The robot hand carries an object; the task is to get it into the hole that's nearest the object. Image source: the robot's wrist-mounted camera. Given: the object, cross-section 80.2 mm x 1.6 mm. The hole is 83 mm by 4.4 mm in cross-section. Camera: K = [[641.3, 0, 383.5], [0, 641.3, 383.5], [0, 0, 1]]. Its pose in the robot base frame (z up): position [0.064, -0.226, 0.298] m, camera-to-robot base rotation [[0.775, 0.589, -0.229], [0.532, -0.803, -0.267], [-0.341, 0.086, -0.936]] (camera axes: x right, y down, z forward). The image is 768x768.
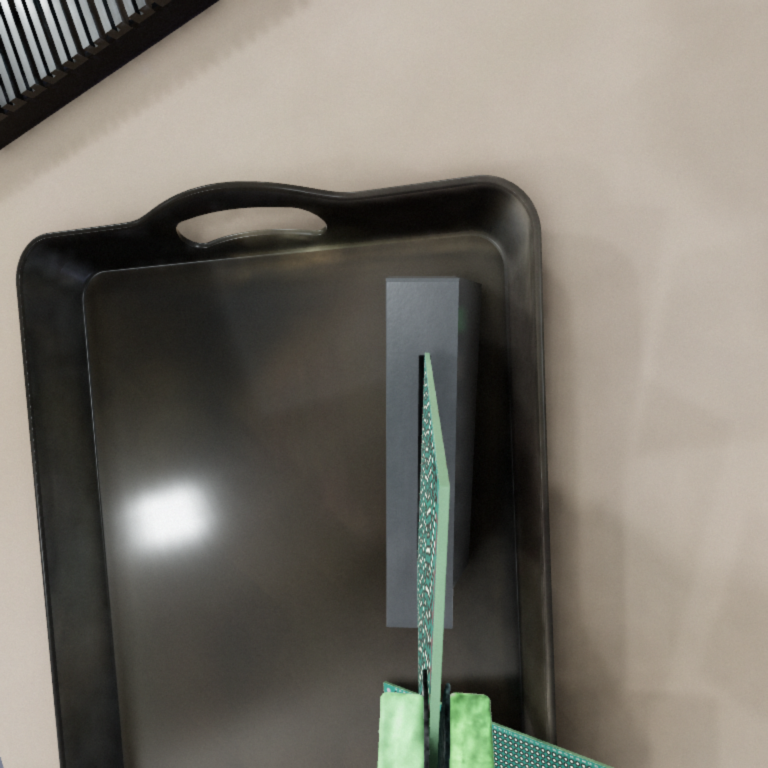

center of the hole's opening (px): (423, 467)
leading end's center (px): (423, 466)
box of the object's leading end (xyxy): [417, 352, 429, 572]
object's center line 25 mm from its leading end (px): (424, 494)
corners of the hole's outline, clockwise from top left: (418, 355), (431, 355), (428, 572), (417, 572)
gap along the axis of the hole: 11.7 mm
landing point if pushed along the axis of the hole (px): (422, 456)

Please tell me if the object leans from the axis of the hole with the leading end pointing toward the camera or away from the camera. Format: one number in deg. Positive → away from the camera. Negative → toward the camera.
-1

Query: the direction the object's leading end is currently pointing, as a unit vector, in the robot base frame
[-0.32, -0.06, -0.95]

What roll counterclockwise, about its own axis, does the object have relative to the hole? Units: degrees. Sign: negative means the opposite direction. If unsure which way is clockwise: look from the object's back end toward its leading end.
-1

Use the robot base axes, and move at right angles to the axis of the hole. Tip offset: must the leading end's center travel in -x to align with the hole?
no

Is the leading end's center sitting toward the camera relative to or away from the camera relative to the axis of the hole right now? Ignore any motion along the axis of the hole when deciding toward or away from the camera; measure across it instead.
toward

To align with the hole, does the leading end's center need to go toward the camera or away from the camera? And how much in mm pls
4.3 mm away

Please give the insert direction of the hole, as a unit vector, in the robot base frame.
[-0.30, -0.08, -0.95]

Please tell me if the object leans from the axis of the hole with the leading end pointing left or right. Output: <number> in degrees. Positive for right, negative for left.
0

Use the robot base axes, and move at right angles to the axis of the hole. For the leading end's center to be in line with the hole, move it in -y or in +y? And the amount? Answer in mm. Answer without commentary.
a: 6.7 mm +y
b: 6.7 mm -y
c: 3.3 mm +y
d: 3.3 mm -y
d

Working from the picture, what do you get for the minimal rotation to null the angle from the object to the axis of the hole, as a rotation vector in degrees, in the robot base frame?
[-1, -1, 0]
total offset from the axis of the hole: 4.3 mm
